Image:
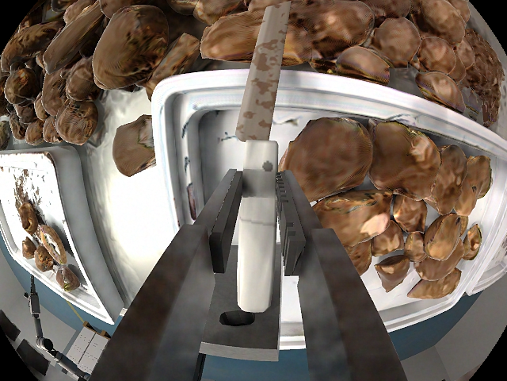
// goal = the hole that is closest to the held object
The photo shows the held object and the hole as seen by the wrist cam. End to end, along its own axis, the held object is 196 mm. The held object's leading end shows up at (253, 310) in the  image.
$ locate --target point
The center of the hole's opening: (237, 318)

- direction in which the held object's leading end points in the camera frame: [-0.05, 0.99, 0.10]
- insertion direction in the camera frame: [0.12, 0.93, 0.35]
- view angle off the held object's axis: 49°
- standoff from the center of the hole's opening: 9 mm
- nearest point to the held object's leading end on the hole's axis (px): (234, 311)
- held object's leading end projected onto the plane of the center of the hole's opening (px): (255, 317)
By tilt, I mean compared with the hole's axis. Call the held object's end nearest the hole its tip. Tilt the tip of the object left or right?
Right
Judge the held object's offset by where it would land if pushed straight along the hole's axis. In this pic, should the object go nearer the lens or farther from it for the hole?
Farther
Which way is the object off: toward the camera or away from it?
Toward the camera, 3 mm.
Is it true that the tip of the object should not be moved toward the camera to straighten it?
Yes
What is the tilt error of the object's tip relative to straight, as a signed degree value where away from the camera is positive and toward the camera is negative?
-12°
